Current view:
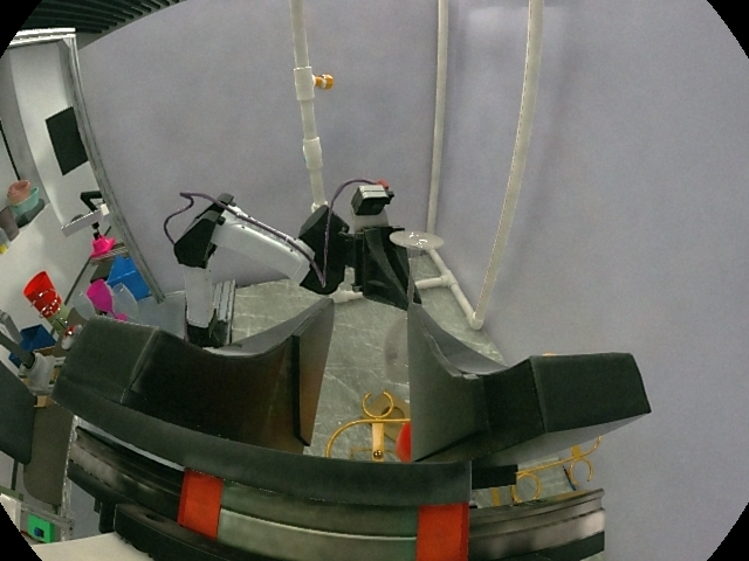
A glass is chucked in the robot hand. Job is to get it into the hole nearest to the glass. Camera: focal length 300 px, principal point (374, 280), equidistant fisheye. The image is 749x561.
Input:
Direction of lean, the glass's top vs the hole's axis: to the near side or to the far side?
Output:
Far side

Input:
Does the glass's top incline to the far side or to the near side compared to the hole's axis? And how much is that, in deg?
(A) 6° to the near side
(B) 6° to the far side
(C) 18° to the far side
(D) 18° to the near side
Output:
C

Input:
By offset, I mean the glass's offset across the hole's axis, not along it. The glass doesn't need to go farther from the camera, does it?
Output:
Yes, it does.

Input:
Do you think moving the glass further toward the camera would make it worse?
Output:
Yes
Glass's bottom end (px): (399, 374)
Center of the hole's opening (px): (392, 416)
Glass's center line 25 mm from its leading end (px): (400, 362)
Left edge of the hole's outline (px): (380, 415)
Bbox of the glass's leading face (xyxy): [383, 363, 414, 384]
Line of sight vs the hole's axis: 22°
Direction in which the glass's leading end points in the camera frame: [-0.07, 0.90, 0.42]

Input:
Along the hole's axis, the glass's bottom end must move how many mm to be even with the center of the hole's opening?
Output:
Can't tell exactly at this size: probably 199 to 267 mm. A closer look would settle it.
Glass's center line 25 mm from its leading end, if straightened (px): (400, 365)
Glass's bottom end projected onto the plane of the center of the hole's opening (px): (391, 422)
